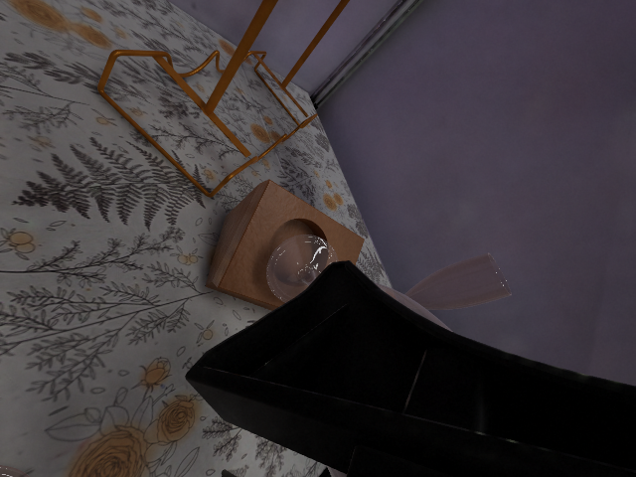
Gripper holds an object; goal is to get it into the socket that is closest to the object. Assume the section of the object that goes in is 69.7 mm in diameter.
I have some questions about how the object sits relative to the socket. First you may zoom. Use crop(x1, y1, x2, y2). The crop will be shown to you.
crop(220, 190, 380, 350)
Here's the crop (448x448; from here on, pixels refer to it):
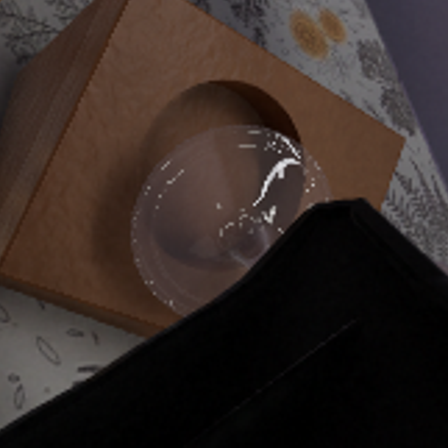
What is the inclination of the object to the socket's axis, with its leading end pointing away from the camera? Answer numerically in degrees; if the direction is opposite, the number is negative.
12
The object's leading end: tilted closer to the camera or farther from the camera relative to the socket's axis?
farther
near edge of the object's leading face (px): (136, 198)
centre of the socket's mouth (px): (226, 175)
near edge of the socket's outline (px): (138, 153)
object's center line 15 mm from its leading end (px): (246, 241)
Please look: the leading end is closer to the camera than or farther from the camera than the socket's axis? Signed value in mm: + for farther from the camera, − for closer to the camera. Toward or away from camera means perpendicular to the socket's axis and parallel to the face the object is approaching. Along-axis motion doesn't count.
-7
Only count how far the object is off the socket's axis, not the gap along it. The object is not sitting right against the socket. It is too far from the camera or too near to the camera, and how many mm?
Too near to the camera, by 7 mm.
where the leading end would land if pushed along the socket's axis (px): (200, 215)
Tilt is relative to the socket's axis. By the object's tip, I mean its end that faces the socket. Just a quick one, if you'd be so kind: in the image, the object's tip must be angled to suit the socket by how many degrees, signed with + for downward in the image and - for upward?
+14°
